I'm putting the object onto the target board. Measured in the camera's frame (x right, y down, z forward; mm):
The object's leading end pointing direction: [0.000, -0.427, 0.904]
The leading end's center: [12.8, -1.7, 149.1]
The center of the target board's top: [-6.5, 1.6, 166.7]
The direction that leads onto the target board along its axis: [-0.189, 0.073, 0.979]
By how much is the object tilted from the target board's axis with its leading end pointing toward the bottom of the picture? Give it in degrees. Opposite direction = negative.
-30
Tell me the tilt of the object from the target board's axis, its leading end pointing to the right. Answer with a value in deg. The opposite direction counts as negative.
9
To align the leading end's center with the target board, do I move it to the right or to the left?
Left
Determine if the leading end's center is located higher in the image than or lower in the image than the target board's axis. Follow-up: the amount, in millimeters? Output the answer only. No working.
1.9 mm higher
